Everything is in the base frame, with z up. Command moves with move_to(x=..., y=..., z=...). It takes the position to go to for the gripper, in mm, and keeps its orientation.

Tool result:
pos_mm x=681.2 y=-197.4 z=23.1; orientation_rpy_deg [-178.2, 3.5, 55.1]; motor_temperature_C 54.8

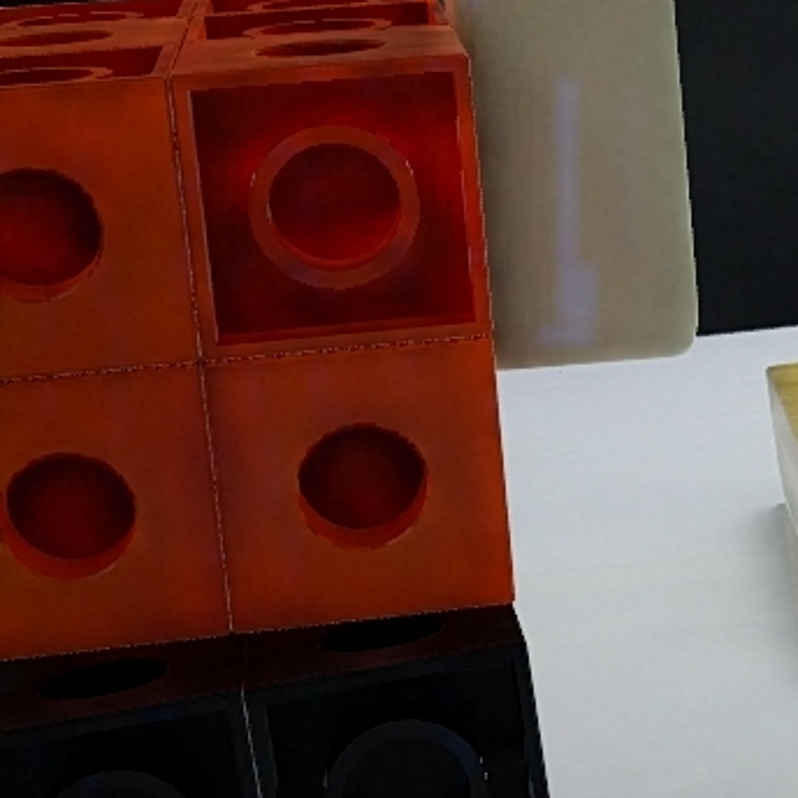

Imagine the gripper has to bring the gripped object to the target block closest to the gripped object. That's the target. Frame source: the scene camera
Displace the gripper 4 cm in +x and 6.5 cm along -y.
move_to(x=721.2, y=-262.4, z=23.1)
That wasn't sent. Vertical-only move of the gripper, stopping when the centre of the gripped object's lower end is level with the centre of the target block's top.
move_to(x=681.2, y=-197.4, z=18.0)
